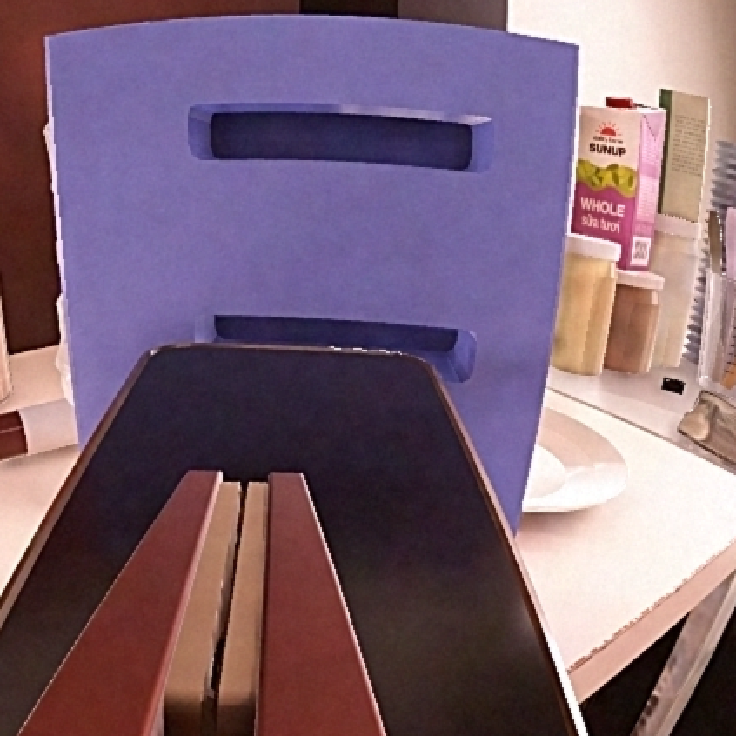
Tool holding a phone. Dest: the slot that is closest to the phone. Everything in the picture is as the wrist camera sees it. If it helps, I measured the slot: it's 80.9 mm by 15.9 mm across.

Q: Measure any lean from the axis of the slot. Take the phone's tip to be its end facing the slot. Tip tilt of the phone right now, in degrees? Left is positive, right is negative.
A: +4°

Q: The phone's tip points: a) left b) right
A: a

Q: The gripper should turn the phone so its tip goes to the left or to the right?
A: So the tip goes to the right.

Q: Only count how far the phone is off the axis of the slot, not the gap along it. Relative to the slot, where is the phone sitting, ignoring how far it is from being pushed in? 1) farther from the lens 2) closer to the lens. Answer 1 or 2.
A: 1

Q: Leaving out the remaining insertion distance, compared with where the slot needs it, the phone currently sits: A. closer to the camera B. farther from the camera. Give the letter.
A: B

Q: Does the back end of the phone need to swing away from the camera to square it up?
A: No

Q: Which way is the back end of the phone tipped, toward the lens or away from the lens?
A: Away from the lens

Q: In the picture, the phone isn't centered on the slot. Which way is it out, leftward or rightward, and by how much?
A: Leftward, 12 mm

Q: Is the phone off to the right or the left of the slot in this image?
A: The left

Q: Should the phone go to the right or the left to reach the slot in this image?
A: The right
